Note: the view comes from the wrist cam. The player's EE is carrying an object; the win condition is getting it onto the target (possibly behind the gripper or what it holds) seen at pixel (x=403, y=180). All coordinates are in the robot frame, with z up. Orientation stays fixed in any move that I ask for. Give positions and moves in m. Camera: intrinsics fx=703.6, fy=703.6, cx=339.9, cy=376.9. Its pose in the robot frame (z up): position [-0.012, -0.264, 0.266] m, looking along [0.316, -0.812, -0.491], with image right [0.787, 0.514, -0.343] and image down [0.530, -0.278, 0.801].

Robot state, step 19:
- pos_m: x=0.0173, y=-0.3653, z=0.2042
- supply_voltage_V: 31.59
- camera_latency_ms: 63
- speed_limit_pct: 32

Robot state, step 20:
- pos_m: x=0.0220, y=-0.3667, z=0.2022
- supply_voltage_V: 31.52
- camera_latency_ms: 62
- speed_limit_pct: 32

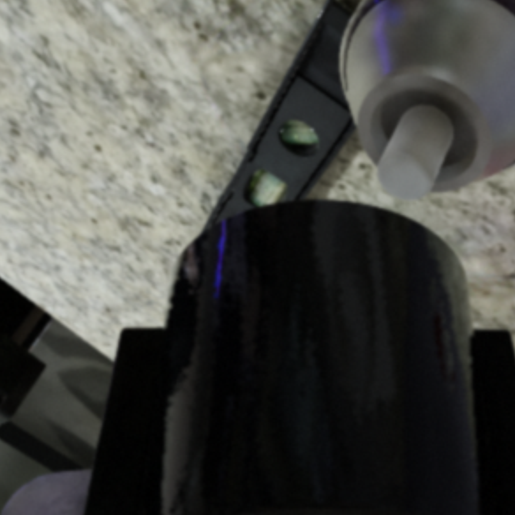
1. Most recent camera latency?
62 ms

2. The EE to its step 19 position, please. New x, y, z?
x=0.0173, y=-0.3653, z=0.2042
